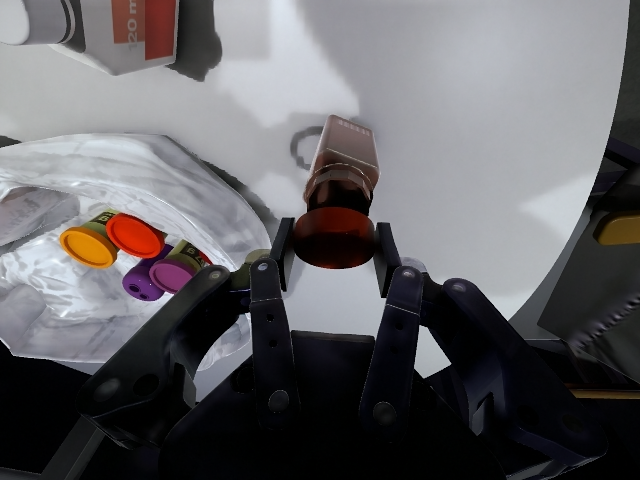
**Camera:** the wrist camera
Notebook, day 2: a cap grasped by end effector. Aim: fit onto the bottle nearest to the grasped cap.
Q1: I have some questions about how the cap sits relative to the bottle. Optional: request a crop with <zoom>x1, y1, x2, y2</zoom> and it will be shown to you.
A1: <zoom>260, 170, 390, 300</zoom>
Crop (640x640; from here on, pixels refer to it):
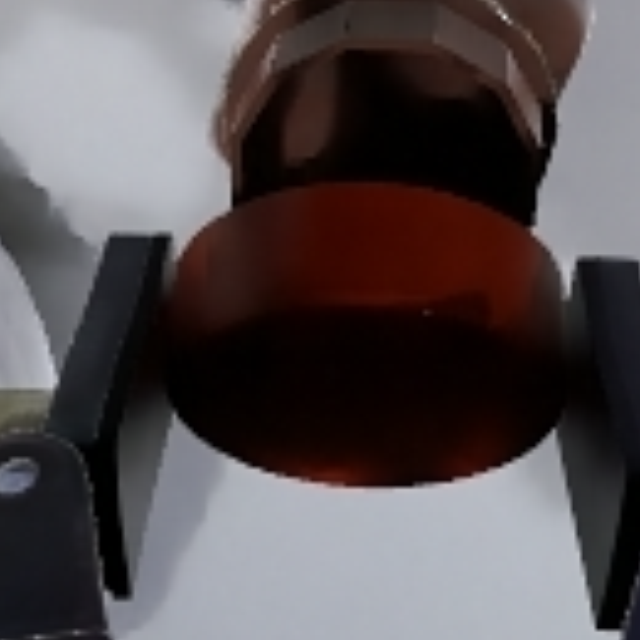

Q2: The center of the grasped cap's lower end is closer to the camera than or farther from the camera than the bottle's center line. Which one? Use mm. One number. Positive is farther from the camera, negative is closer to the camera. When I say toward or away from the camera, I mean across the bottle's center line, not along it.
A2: 6

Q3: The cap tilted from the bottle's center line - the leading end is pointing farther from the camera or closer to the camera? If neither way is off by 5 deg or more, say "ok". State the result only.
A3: Closer

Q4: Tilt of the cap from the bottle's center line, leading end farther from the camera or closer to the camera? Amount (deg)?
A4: 20 deg closer

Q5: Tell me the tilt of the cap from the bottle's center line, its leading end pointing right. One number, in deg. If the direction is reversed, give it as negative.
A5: -2
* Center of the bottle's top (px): [383, 183]
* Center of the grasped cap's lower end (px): [367, 297]
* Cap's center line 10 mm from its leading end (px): [363, 374]
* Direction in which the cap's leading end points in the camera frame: [0.07, -0.86, 0.51]
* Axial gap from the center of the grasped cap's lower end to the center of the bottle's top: 15 mm
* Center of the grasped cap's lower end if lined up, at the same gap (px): [377, 256]
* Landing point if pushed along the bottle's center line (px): [374, 223]
